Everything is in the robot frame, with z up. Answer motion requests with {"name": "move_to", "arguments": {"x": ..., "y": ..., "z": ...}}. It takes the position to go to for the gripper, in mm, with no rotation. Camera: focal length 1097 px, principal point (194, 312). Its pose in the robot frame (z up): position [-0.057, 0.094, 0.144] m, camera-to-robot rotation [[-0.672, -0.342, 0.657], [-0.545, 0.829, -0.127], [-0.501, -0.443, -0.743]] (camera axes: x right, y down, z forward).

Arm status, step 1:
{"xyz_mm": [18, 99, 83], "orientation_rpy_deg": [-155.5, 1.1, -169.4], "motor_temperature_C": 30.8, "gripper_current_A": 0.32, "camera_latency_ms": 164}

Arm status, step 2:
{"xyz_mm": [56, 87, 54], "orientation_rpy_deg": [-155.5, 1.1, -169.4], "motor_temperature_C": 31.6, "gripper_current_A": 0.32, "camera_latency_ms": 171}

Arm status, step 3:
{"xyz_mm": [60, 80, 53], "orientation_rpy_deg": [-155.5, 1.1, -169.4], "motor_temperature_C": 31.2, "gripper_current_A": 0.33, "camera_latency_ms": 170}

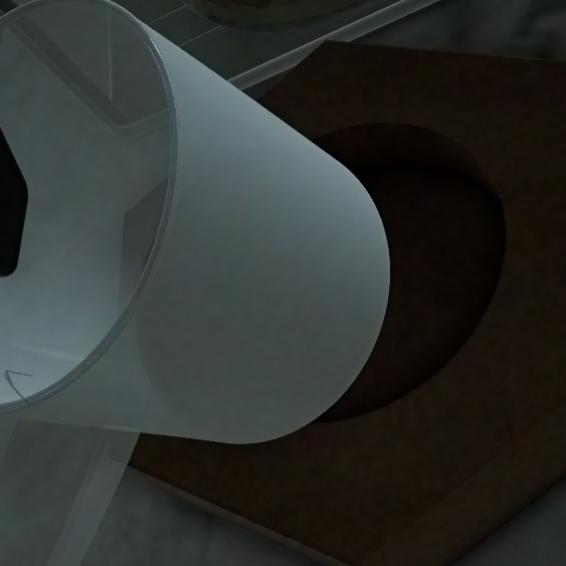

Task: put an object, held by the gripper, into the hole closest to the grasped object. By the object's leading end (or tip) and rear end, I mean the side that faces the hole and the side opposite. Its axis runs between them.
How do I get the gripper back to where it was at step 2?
{"name": "move_to", "arguments": {"x": 56, "y": 87, "z": 54}}

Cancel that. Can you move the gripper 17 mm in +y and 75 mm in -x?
{"name": "move_to", "arguments": {"x": -15, "y": 97, "z": 53}}

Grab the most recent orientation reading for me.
[-155.5, 1.1, -169.4]
